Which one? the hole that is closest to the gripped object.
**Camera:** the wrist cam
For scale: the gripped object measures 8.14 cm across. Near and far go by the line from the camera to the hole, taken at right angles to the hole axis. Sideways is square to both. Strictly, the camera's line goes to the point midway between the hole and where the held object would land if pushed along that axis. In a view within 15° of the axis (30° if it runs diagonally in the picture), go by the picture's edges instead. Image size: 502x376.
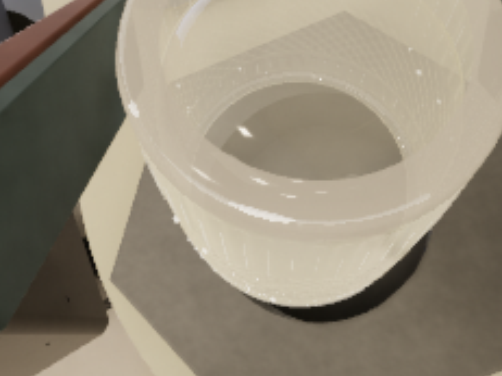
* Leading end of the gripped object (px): (299, 179)
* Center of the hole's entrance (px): (315, 196)
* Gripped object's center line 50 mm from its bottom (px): (305, 123)
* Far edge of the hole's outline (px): (265, 106)
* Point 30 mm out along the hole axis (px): (302, 171)
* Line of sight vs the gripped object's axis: 16.0°
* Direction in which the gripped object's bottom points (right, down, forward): [-0.01, 0.41, 0.91]
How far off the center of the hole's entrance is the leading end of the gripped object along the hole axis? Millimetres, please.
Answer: Unclear from this far: roughly 0 to 18 mm. A closer look would help.
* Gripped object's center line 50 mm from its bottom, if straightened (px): (267, 122)
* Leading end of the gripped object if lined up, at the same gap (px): (311, 188)
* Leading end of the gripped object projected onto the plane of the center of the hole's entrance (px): (303, 186)
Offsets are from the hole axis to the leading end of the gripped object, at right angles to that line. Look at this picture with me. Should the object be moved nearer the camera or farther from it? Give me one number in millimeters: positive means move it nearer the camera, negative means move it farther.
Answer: +5.1 mm
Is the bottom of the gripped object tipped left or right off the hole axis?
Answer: Left
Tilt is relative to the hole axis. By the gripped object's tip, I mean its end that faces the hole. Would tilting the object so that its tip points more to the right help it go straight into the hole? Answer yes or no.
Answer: yes
